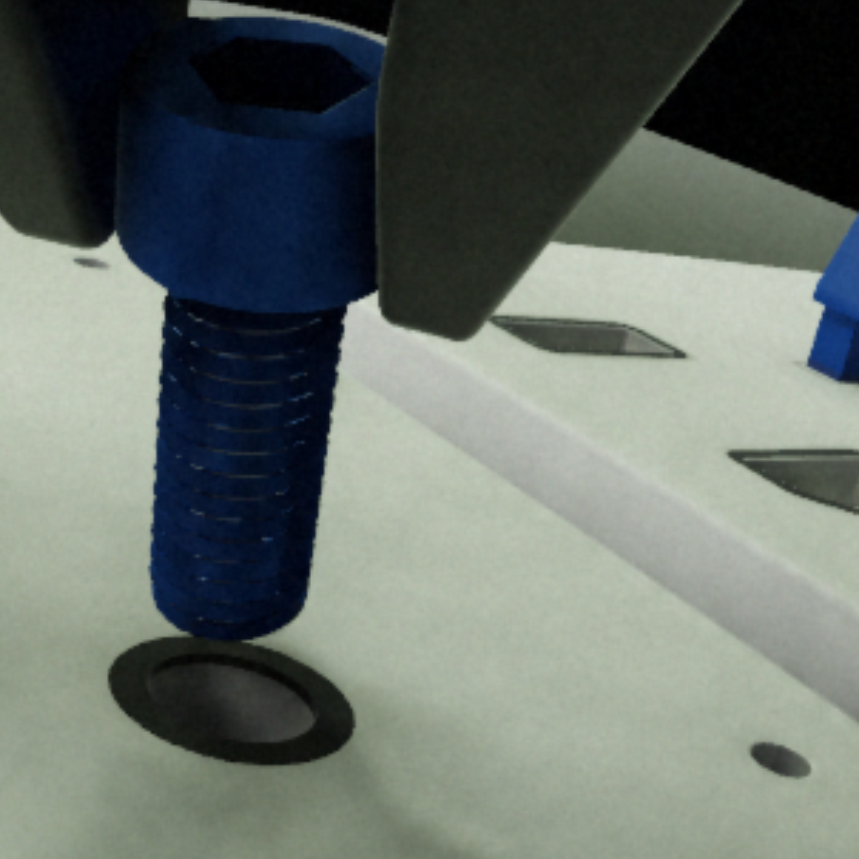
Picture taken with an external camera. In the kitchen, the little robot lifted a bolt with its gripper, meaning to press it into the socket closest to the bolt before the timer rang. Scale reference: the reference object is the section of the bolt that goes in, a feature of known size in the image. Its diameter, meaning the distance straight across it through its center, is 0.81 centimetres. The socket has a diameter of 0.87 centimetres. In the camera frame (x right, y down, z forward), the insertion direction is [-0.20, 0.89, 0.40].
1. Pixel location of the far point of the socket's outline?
[240, 657]
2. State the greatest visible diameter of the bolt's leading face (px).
159 px
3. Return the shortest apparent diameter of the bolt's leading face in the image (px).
106 px
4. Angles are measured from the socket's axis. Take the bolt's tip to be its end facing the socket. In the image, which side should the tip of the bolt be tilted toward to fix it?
Left
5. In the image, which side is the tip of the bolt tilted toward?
Right
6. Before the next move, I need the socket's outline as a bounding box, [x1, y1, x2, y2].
[146, 653, 317, 742]
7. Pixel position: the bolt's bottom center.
[228, 587]
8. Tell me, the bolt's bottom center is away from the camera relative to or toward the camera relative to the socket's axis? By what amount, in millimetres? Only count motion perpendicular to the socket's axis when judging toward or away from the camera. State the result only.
Away, 2.4 mm
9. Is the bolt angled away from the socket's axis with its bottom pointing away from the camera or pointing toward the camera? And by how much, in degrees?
Away, 18°
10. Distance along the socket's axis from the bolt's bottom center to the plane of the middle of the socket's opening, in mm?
4.8 mm
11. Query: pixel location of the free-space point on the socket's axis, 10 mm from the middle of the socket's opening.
[273, 518]
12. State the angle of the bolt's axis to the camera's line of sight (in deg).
48°
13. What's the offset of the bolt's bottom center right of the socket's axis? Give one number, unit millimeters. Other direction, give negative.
-1.4
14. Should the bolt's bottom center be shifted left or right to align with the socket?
Right
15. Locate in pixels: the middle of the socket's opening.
[232, 696]
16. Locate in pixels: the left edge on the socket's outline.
[146, 677]
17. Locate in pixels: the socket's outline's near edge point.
[223, 739]
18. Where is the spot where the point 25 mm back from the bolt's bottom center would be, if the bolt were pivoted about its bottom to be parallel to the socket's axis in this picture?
[336, 103]
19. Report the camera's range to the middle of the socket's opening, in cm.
8.3 cm
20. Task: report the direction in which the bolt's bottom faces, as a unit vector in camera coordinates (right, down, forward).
[-0.08, 0.75, 0.66]
